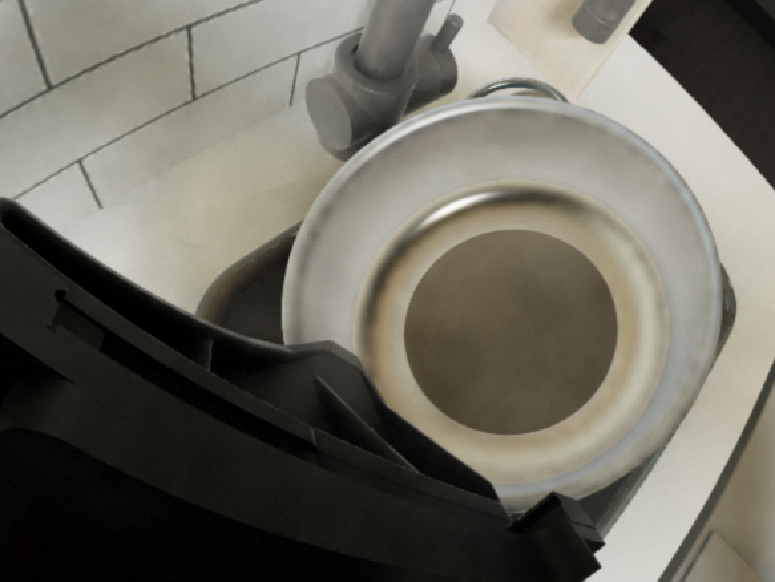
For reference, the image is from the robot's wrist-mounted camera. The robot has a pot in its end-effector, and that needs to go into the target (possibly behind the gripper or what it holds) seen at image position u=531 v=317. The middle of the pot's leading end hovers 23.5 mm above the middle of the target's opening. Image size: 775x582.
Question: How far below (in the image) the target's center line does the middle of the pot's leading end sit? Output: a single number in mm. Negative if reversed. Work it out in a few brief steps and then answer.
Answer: Leading end at (509, 327), target at (531, 317)
Gap along the axis ≈ 23.5 mm
Pushed straight in, it lands at (484, 343)
Its miss has a component of 30.6 px toward the bottom of the picture
Scale that way ≈ 2.34 px/mm
Offset = 30.6 / 2.34 = 13.1 mm
Answer: 13.1
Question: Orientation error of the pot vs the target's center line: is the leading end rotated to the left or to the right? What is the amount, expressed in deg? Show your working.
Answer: Leading end at (509, 327)
50 mm back along its center line: (494, 279)
If it were straight, that would be at (584, 274)
The difference has a component of 80.3 px to the left
At about 3.29 px/mm, that's 80.3 / 3.29 = 24.4 mm
Its rear end leans asin(24.4 / 50) = 29° that way, so its leading end points to the right
Answer: right, 29 degrees
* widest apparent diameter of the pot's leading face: 263 px
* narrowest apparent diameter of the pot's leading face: 249 px
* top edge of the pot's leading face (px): (504, 209)
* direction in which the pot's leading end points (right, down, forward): [0.16, 0.48, 0.86]
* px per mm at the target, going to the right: 2.1
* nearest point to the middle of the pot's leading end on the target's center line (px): (559, 299)
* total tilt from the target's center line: 29 degrees
